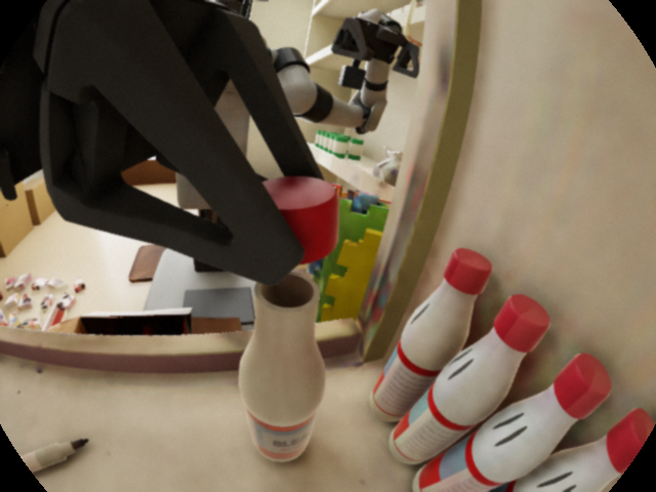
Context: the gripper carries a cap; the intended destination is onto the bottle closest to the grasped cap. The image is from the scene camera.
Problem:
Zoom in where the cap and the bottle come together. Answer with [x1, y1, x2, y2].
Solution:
[180, 170, 400, 390]
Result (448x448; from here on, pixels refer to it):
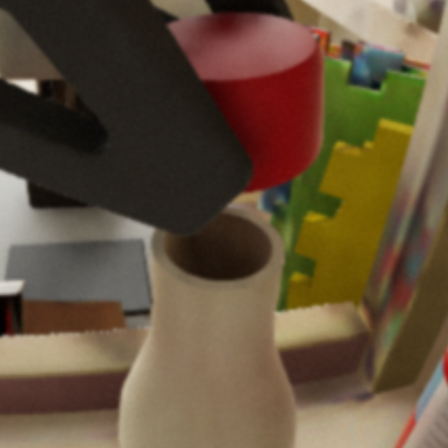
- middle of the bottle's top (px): (218, 243)
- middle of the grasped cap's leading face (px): (231, 137)
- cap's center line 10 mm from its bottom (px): (228, 72)
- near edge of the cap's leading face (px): (227, 195)
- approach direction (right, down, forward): [-0.15, 0.87, 0.47]
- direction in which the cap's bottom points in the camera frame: [-0.03, 0.82, 0.57]
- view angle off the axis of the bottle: 51°
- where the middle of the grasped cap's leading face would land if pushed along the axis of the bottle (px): (221, 244)
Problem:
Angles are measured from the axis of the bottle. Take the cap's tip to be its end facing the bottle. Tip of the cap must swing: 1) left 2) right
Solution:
1
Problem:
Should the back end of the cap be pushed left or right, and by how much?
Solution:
Right, 7°
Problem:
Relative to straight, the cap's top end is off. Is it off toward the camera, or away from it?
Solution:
toward
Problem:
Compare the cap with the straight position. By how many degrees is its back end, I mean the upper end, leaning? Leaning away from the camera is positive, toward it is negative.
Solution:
-6°
